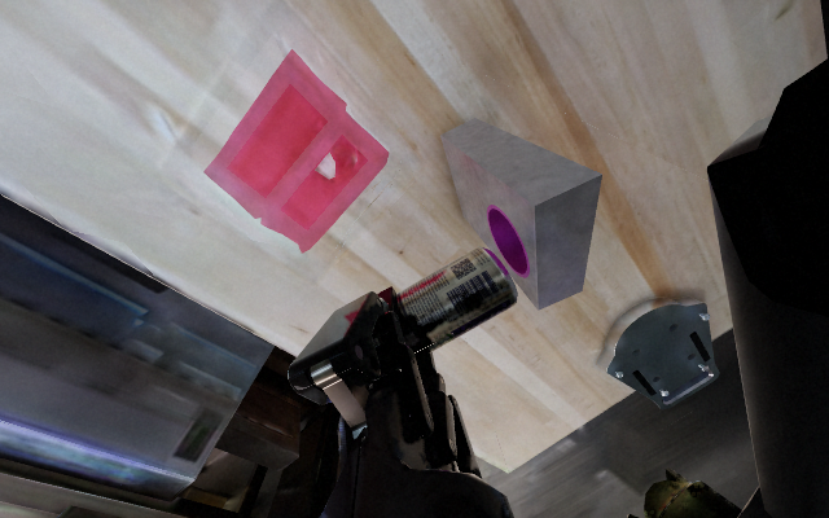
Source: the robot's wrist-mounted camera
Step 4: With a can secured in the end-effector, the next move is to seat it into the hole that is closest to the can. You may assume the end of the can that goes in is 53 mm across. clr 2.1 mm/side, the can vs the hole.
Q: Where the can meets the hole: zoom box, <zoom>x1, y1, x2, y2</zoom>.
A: <zoom>310, 110, 640, 440</zoom>
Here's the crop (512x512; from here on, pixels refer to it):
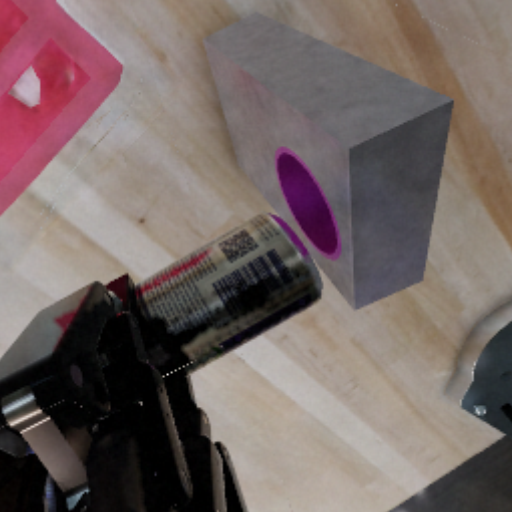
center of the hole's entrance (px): (304, 204)
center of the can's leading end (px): (296, 251)
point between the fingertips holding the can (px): (142, 321)
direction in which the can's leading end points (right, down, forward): [0.86, -0.50, -0.05]
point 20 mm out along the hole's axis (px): (268, 220)
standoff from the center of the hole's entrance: 15.1 mm
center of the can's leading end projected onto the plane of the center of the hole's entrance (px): (323, 239)
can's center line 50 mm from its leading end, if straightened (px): (206, 292)
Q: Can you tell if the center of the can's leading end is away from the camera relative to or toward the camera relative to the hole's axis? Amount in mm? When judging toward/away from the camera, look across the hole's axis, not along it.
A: Unclear from this view: somewhere between 14.0 mm toward and 1.0 mm away. I'd look again from closer, or from another side.
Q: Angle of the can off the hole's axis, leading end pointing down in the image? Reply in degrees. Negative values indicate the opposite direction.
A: -5
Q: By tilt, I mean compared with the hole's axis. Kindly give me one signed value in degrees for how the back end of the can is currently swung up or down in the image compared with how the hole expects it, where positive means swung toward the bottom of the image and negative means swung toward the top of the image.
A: +5°
